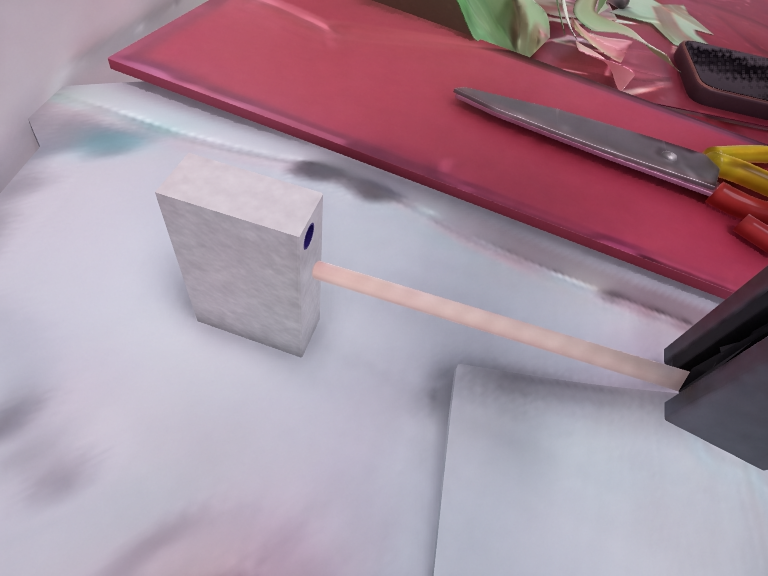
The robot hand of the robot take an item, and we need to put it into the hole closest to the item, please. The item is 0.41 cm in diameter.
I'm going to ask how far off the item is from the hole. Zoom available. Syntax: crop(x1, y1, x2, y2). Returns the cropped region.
crop(190, 170, 410, 390)
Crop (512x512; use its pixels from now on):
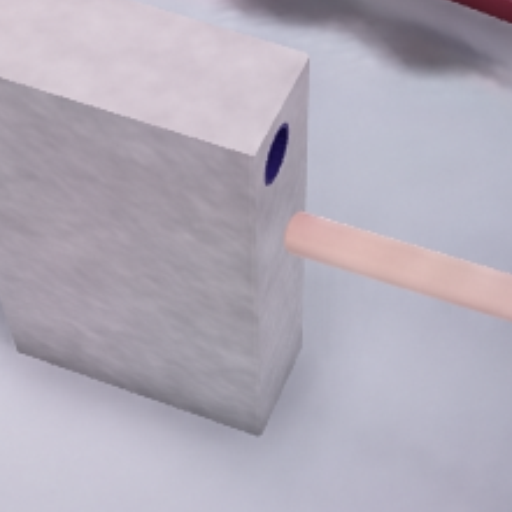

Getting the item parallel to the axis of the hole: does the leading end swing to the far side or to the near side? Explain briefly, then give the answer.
If it were straight, the item would be seen about 77° from end-on
It's seen about 69° from end-on
Its rear end leans 77 - 69 = 8° to the near side, so its leading end points to the far side
Answer: near side

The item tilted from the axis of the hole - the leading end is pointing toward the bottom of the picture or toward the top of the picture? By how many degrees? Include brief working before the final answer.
Leading end at (291, 231)
20 mm back along its center line: (490, 291)
If it were straight, that would be at (492, 294)
The difference has a component of 3.0 px toward the top of the picture
At about 10.84 px/mm, that's 3.0 / 10.84 = 0.3 mm
Its rear end leans asin(0.3 / 20) = 1° that way, so its leading end points toward the bottom of the picture
Answer: 1 degree down

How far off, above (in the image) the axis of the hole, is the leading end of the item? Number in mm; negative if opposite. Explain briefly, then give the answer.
Leading end at (291, 231), hole at (276, 154)
Gap along the axis ≈ 5.1 mm
Pushed straight in, it lands at (241, 215)
Its miss has a component of 69.0 px toward the bottom of the picture
Scale that way ≈ 10.25 px/mm
Offset = 69.0 / 10.25 = 6.7 mm
Answer: -6.7

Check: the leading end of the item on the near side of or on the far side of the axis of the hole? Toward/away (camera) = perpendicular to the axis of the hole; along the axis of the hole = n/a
near side

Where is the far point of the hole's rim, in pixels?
(283, 156)

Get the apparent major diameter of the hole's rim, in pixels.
55

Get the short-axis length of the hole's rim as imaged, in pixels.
14

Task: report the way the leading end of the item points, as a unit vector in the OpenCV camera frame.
[-0.93, -0.28, 0.22]

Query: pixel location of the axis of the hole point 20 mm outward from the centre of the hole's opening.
(466, 213)
